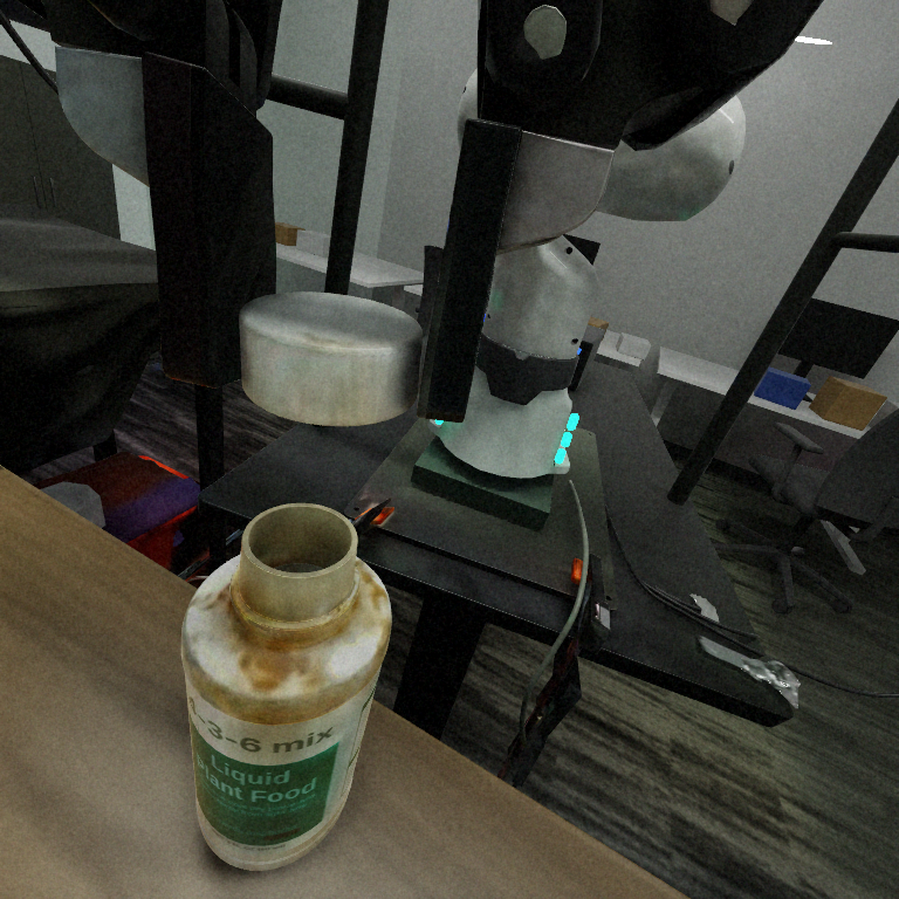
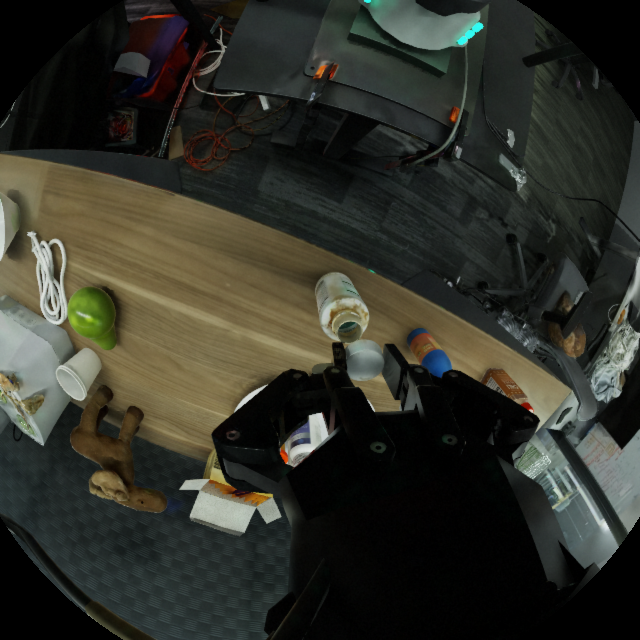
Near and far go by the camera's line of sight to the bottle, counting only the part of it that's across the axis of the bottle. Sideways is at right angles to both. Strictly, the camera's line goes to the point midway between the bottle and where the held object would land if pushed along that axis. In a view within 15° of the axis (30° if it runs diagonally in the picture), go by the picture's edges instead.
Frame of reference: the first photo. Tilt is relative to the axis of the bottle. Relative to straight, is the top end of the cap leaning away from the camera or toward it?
It leans 3 degrees toward the camera.
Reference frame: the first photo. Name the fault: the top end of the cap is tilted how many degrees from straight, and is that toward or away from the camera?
3 degrees toward the camera
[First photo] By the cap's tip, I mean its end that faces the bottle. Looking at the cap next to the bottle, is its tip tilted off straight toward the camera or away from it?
Its tip is tilted off away from the camera.
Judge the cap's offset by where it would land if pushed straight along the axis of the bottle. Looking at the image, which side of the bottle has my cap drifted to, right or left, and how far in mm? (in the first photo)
Right, 2.9 mm
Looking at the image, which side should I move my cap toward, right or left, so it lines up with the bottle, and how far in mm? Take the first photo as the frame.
Left, 2.9 mm
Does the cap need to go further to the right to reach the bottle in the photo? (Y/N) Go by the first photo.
N
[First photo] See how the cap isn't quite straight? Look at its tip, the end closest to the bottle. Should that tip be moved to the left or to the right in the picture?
Left
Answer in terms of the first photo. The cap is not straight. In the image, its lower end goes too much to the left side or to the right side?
right
